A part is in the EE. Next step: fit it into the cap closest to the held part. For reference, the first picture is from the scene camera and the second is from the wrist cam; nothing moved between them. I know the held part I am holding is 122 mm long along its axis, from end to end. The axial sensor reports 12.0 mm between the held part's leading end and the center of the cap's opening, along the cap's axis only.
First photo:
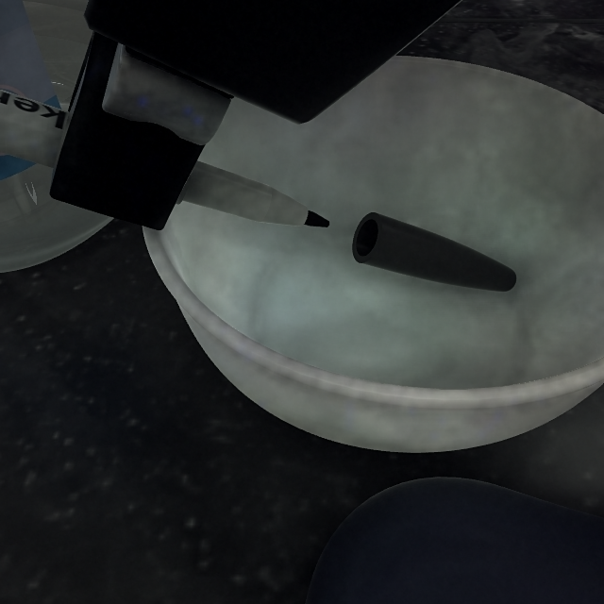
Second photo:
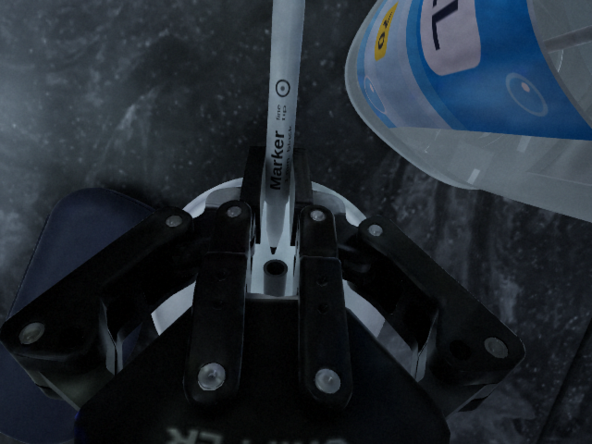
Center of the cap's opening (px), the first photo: [366, 237]
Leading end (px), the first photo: [329, 224]
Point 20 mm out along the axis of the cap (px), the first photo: [295, 216]
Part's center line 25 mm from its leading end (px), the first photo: [229, 193]
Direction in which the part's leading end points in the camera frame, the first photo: [0.88, 0.21, 0.43]
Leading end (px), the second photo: [273, 254]
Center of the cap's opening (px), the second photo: [275, 268]
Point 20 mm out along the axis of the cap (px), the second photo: [276, 240]
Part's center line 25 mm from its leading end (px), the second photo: [275, 216]
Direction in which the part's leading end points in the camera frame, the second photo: [-0.08, 0.75, 0.65]
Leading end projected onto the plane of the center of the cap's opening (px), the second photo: [272, 270]
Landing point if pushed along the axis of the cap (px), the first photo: [371, 237]
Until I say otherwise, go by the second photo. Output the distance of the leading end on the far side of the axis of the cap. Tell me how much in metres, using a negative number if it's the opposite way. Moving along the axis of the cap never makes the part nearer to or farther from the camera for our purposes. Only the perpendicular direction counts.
-0.0016
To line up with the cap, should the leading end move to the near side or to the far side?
Far side
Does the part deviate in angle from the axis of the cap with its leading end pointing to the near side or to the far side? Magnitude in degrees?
0 degrees
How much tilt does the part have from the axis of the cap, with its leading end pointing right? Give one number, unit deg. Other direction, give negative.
-1
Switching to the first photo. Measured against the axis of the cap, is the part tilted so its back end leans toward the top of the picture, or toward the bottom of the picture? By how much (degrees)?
0 degrees
